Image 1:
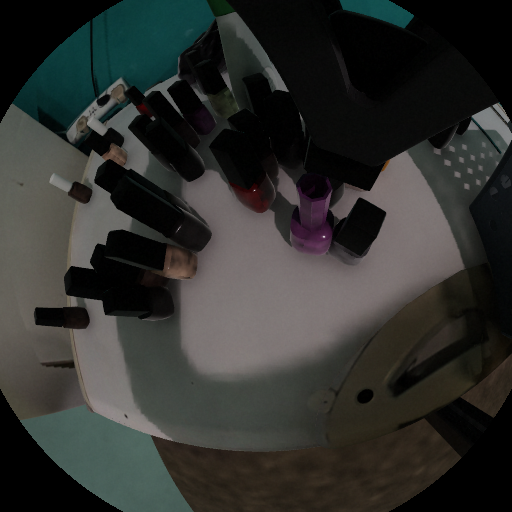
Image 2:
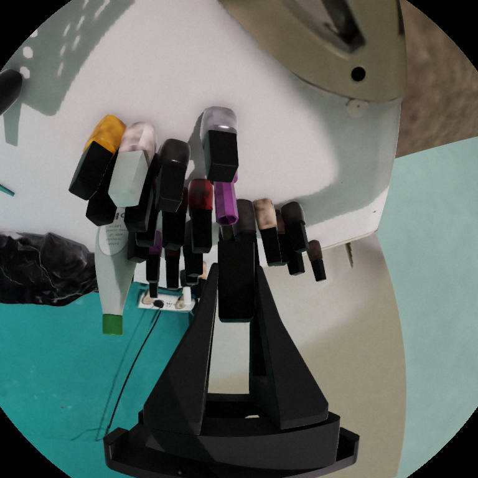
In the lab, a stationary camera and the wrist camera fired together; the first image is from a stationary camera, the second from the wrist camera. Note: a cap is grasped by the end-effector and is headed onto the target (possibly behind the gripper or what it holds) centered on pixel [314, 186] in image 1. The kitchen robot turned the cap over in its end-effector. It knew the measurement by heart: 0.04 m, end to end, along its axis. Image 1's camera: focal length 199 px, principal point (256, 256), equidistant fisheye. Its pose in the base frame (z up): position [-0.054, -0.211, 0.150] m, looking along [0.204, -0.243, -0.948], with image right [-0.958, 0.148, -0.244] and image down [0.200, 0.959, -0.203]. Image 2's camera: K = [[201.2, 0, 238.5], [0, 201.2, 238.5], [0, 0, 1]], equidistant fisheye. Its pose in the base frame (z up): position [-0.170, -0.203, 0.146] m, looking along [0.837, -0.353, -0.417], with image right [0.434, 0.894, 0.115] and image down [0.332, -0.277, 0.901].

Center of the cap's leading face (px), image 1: (342, 156)
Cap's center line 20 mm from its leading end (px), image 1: (360, 99)
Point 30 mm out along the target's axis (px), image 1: (314, 133)
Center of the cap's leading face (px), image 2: (235, 249)
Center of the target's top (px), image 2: (227, 220)
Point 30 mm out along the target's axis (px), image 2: (231, 263)
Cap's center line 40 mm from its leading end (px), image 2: (235, 320)
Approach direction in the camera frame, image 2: [-0.12, -0.90, 0.42]
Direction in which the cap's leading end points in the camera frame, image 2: [-0.01, -0.85, 0.52]
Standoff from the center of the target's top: 25 mm
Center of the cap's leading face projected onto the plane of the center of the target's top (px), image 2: (231, 212)
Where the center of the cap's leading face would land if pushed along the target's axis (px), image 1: (333, 196)
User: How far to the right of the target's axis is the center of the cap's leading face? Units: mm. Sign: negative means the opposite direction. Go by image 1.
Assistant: 9
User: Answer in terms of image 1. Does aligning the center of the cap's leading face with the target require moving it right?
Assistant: No
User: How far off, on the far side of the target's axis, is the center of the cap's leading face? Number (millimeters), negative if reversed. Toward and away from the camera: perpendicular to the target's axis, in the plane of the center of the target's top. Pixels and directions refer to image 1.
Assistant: -3
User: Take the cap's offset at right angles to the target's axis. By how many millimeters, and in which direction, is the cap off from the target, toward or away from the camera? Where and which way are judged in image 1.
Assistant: 3 mm toward the camera
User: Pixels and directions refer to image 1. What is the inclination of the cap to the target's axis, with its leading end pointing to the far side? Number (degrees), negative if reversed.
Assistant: -5.5
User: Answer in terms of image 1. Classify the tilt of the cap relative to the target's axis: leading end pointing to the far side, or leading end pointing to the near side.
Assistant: Near side
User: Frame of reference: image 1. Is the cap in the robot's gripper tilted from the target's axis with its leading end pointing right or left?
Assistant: Left
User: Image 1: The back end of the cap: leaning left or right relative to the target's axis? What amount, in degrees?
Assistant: Right, 7.0°
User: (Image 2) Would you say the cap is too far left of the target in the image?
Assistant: No
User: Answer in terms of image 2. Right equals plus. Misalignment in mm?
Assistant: 3 mm
